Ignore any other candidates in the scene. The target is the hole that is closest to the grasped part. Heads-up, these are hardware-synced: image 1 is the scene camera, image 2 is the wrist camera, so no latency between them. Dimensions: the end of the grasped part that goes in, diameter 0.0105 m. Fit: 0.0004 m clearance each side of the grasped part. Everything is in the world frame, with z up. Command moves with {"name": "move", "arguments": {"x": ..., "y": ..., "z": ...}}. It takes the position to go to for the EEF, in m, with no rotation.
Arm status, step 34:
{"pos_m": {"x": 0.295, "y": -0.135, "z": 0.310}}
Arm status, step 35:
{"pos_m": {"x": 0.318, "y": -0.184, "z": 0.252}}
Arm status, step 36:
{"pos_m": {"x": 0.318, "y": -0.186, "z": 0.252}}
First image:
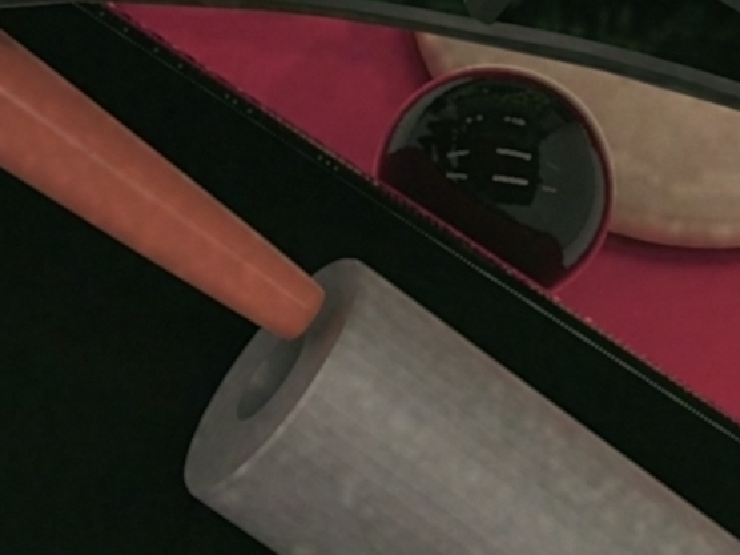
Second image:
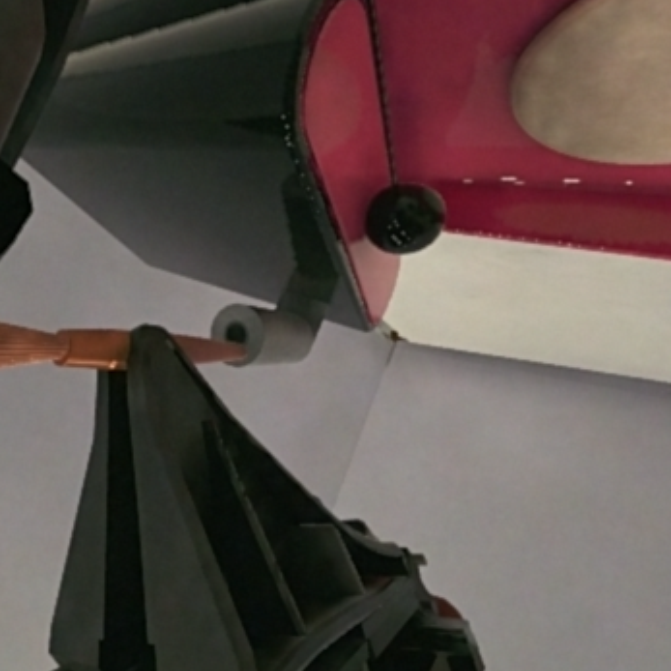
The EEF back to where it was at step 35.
{"name": "move", "arguments": {"x": 0.318, "y": -0.184, "z": 0.252}}
